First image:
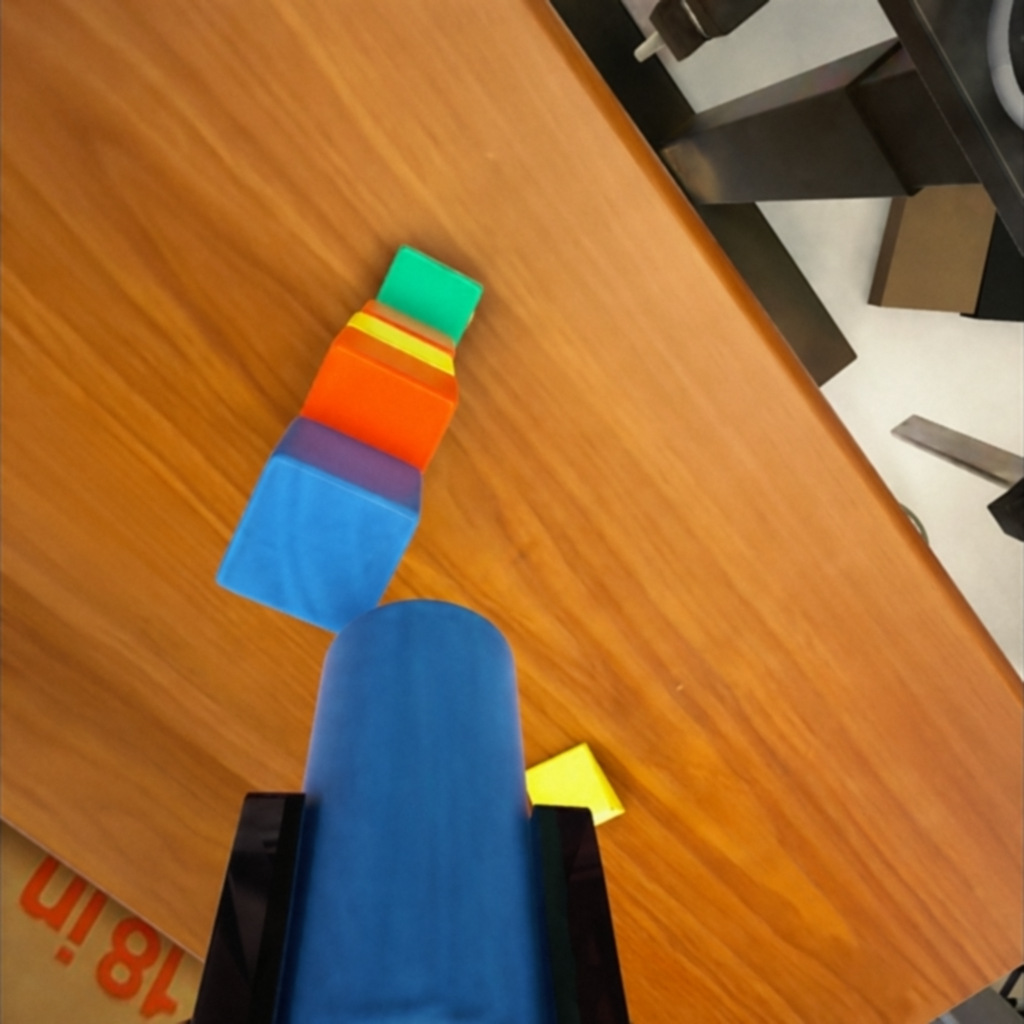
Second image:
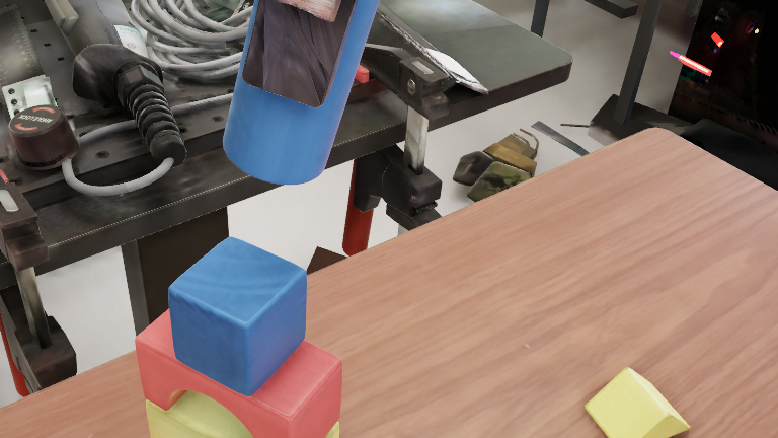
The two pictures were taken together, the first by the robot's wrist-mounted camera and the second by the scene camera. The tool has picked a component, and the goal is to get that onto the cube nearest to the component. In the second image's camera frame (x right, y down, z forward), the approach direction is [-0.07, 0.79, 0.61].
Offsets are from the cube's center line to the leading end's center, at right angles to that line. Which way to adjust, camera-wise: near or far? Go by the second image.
Near.
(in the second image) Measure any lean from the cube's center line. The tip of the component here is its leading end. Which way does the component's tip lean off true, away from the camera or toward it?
Away
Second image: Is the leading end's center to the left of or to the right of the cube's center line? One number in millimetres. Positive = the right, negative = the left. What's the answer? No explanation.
11.4
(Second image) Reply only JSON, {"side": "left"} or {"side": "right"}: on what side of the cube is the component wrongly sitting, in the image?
{"side": "right"}
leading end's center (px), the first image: (420, 671)
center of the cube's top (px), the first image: (316, 552)
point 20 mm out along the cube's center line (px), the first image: (300, 599)
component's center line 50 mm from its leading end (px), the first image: (409, 997)
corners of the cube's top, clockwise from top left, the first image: (270, 449), (423, 517), (358, 645), (210, 586)
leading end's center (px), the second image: (274, 153)
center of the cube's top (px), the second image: (238, 276)
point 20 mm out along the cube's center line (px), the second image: (235, 222)
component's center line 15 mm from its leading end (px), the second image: (285, 109)
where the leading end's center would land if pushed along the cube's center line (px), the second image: (275, 237)
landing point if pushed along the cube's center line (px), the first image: (422, 587)
